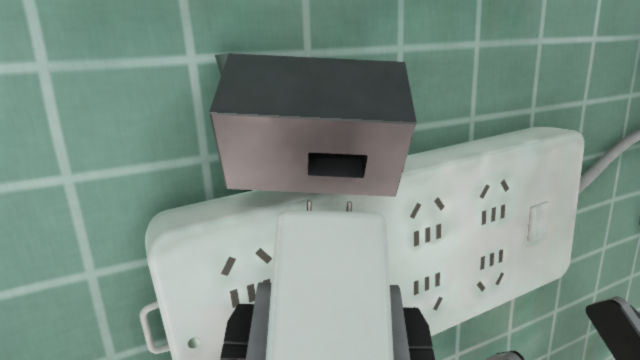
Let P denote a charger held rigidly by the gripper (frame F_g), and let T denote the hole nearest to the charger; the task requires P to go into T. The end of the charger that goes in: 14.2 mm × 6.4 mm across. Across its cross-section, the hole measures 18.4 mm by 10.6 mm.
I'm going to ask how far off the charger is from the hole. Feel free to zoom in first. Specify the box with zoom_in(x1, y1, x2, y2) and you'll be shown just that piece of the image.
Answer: zoom_in(220, 40, 540, 360)
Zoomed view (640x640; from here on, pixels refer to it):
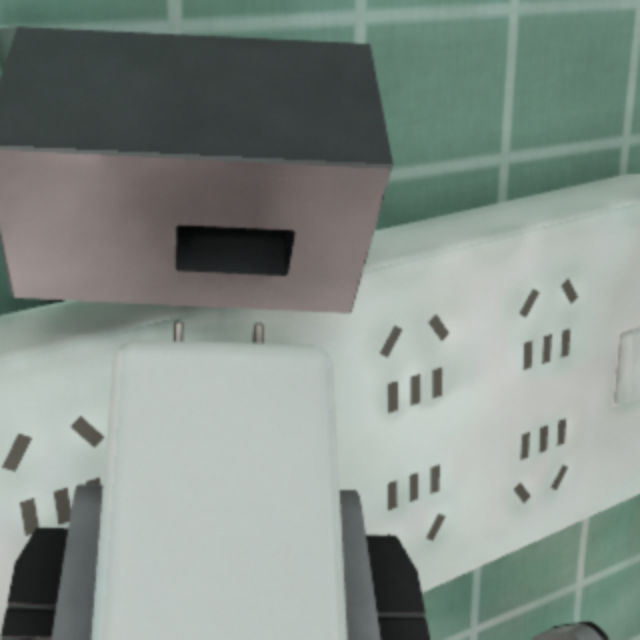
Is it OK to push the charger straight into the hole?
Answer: Not yet. Swing the charger's tail end 15° toward the viewer, pivoting on its leading end. Move the charger 2.3 mm to the right and 10.3 mm toward the viewer. Then guide it straight in.
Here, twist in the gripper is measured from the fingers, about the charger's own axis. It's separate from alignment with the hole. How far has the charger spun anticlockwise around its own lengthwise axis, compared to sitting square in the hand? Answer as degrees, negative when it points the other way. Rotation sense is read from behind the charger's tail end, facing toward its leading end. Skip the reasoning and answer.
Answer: 0
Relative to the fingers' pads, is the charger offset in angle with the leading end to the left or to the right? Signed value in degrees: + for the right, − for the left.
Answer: 0
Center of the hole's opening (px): (233, 251)
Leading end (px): (218, 328)
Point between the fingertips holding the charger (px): (214, 561)
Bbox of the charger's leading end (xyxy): [174, 319, 263, 337]
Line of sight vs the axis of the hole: 47°
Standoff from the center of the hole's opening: 7.5 mm
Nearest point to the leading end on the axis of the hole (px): (233, 287)
